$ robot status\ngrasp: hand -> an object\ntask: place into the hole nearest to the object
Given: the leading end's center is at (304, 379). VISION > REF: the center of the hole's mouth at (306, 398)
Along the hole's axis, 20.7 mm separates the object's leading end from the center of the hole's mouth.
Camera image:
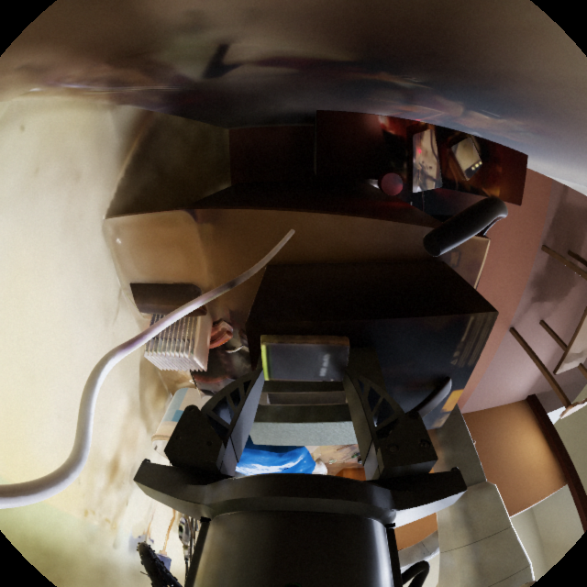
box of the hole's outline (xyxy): [265, 391, 348, 404]
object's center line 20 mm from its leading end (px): (303, 359)
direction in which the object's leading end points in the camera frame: [0.06, 0.86, 0.51]
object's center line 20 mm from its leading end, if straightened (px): (303, 359)
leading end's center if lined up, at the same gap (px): (305, 381)
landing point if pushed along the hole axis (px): (306, 396)
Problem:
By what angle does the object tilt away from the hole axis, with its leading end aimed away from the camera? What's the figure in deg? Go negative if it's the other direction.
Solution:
1
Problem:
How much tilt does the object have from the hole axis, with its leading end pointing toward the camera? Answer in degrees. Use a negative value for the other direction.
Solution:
-1
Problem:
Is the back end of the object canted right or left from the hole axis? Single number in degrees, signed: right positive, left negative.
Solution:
1
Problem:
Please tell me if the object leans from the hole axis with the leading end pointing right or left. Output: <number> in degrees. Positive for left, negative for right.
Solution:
1
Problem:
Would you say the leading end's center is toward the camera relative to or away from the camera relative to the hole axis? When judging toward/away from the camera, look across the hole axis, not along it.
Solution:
away
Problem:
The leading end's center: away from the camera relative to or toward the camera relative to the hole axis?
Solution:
away
